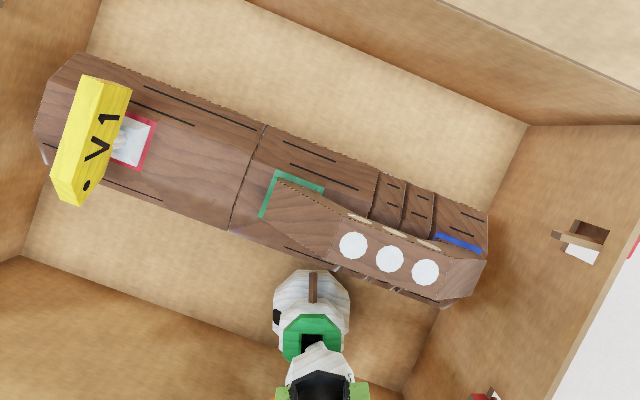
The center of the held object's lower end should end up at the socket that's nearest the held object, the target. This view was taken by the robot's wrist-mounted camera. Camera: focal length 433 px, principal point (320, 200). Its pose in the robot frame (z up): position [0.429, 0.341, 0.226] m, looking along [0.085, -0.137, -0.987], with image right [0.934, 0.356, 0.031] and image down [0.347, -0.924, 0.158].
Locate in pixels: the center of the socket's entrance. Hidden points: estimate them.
(311, 345)

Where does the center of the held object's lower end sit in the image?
(317, 347)

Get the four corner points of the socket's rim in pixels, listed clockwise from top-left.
(300, 333), (324, 334), (323, 356), (299, 356)

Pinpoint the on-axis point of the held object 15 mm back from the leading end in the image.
(319, 372)

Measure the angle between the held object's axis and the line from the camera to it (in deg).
36.7

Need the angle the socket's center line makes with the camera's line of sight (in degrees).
27.7

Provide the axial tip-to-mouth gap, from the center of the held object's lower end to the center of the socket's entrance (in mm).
3.6

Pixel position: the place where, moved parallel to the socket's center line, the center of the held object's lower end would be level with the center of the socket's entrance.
(317, 343)

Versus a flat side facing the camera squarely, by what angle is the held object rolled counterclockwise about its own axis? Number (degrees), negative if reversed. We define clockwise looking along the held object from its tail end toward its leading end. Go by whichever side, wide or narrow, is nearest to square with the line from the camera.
25.3

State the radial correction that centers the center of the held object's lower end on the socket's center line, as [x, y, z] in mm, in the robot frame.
[-2.0, -1.7, 0.0]

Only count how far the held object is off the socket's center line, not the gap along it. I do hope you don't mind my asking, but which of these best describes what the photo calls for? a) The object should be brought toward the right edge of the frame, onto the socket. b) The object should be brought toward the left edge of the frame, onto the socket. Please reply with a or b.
b

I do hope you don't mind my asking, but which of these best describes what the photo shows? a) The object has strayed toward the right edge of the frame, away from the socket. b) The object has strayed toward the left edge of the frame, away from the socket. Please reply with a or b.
a

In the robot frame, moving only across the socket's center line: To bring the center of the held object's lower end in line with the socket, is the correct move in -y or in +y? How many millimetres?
1.7 mm -y

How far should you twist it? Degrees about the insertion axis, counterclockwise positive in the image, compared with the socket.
-30.2

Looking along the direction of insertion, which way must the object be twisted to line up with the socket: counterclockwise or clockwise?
clockwise

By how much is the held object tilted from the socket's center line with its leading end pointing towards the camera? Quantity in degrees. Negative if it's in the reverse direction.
8.7

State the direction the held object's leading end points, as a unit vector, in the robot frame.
[-0.06, 0.14, -0.99]

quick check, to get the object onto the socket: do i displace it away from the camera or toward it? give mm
away from the camera, 0.8 mm

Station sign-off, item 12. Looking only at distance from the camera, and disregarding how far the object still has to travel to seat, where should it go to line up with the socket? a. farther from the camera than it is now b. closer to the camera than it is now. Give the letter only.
a

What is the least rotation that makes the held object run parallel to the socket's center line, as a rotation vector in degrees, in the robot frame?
[-8, -3, 0]
